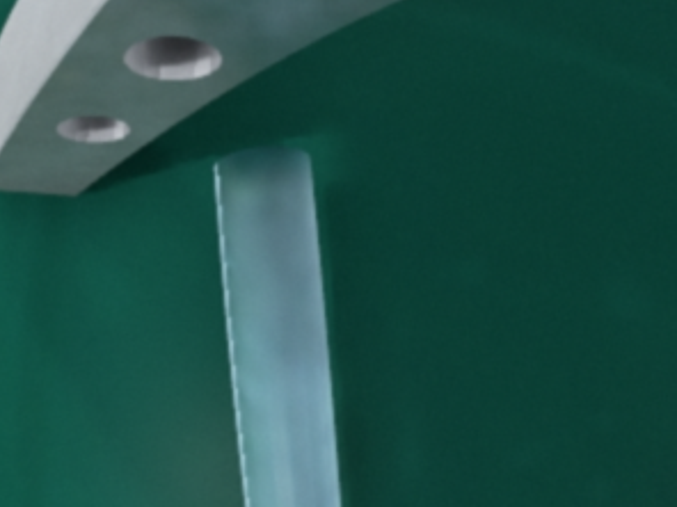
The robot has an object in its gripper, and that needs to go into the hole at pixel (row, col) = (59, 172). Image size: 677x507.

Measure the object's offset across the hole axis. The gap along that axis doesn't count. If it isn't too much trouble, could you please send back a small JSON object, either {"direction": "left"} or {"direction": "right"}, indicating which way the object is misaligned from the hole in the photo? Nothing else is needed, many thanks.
{"direction": "right"}

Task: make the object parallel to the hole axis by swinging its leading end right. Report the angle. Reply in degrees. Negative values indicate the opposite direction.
+6

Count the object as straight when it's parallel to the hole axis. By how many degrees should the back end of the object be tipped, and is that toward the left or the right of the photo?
6°, toward the left.
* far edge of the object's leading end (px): (258,177)
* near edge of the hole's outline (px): (170,35)
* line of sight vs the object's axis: 71°
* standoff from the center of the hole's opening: 9.5 mm
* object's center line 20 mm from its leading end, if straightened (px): (256,419)
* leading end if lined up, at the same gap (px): (164,163)
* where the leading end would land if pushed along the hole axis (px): (266,58)
